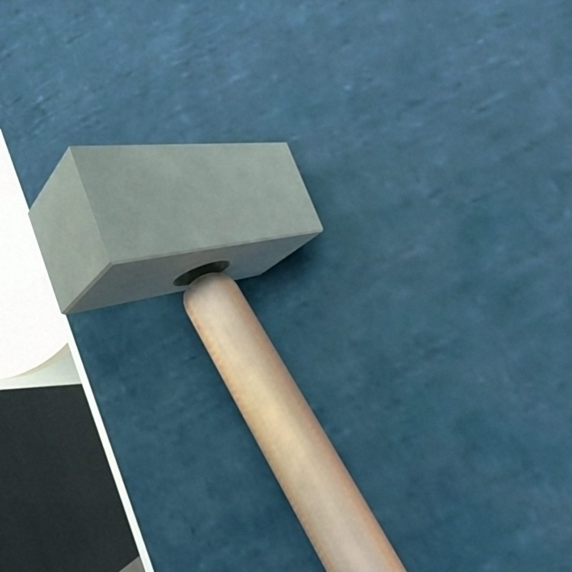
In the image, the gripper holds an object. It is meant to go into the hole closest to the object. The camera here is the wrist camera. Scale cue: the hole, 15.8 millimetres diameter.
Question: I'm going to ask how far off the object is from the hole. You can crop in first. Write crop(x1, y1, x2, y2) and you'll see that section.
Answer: crop(90, 170, 330, 410)
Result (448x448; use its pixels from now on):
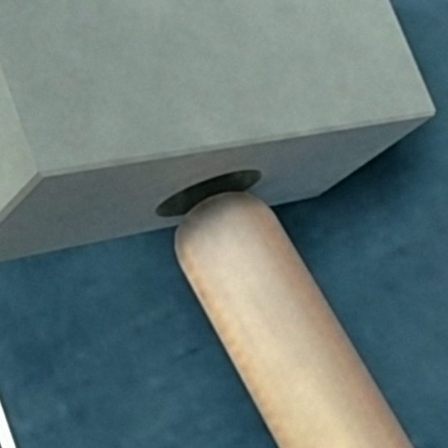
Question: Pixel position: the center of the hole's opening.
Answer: [208, 193]
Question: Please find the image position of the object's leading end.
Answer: [211, 210]
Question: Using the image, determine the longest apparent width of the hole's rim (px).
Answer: 115
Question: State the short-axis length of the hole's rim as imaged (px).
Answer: 27
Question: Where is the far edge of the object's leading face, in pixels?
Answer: [219, 227]
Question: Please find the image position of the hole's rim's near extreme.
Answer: [203, 180]
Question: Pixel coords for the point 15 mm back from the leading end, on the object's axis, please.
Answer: [258, 297]
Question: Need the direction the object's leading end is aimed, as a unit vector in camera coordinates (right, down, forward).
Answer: [-0.48, -0.79, 0.38]
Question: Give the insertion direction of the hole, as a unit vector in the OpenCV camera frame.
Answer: [-0.37, -0.91, 0.17]
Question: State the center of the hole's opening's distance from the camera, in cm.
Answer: 16.2 cm
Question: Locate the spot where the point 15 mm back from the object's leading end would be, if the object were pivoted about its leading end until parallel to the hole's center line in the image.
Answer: [248, 309]
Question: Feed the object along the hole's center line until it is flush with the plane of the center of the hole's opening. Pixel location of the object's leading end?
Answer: [207, 202]
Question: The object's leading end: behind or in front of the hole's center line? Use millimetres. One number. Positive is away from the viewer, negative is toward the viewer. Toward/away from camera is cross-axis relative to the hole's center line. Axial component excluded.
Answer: 4.5
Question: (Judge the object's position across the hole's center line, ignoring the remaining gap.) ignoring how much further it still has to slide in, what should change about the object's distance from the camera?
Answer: make it closer
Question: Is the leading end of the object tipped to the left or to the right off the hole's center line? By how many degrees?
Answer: 7° left
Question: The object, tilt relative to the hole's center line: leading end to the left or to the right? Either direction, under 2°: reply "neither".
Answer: Left
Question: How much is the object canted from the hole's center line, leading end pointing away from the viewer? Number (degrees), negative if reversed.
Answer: 13
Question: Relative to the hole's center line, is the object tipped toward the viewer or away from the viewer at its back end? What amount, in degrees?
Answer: 13° toward
